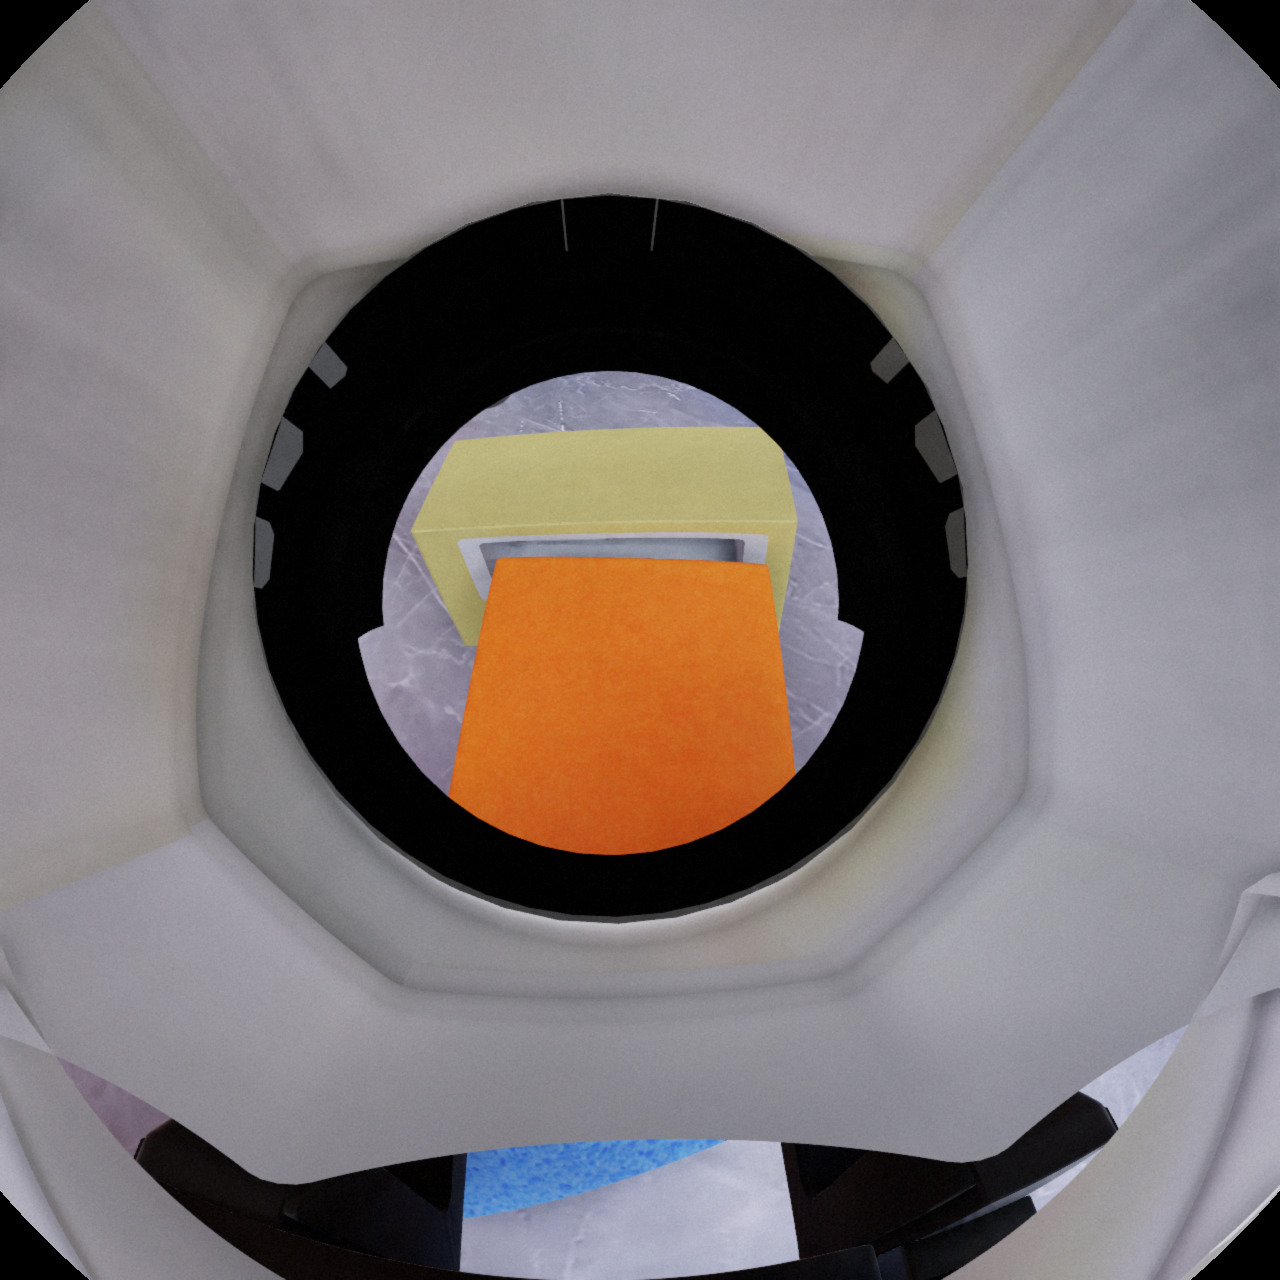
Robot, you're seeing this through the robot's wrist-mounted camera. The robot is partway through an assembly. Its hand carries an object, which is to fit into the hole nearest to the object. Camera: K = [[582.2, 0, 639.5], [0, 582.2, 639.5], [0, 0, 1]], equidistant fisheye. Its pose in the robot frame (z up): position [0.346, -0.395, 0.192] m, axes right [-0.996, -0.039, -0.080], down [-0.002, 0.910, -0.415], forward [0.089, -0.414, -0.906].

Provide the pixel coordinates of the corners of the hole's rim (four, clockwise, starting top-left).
(477, 542), (745, 537), (740, 594), (497, 596)
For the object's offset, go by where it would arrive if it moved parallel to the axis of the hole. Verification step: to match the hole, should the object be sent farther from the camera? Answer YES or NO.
YES
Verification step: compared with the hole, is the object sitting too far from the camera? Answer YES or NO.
NO
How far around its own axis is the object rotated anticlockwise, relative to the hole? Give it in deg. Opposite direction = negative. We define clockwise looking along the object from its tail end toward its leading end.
-5
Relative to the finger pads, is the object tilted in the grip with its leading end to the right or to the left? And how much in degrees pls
4 degrees right
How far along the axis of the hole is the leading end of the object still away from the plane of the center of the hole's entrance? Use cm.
0.51 cm
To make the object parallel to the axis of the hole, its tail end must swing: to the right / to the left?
left
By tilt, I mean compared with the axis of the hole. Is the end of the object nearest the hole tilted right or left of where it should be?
left
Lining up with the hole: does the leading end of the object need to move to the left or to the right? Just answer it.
left
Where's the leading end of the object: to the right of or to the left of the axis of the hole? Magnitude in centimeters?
0.60 cm right
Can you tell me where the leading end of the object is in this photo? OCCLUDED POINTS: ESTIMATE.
(632, 582)
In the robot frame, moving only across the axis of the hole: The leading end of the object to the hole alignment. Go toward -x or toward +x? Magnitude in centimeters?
0.60 cm +x
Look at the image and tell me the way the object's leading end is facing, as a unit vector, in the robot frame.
[0.03, -0.97, -0.22]
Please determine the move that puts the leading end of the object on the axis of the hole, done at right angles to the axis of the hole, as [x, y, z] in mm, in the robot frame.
[6.0, -0.1, 0.3]
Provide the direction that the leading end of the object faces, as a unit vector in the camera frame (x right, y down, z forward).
[0.03, -0.79, 0.61]
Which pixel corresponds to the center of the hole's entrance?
(611, 567)
